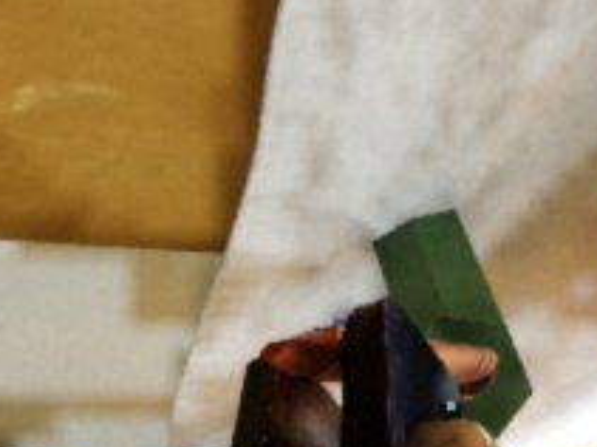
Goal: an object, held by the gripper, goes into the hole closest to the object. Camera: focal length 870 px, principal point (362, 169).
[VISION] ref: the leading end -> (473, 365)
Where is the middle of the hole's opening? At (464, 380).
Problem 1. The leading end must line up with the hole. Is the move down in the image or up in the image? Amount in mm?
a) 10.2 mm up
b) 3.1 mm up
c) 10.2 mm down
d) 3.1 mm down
d
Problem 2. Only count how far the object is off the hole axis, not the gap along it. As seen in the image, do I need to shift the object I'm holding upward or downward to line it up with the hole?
downward
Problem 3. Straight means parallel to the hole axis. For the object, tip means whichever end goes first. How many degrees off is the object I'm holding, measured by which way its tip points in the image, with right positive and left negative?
16°
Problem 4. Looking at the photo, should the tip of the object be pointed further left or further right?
It should be pointed further left.
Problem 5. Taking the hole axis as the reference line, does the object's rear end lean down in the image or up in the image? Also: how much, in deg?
Up, 1°
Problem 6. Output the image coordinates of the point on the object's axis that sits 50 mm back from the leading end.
(378, 359)
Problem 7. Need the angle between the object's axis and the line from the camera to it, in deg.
19°
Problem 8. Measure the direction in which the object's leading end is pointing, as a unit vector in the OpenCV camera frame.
[0.43, 0.22, 0.87]
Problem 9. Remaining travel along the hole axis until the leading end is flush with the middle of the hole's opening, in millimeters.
Can't tell exactly when looking along the axis: roughly 0 to 6 mm. A look from the side would help.
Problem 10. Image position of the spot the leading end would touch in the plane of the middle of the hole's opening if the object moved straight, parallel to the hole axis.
(474, 365)
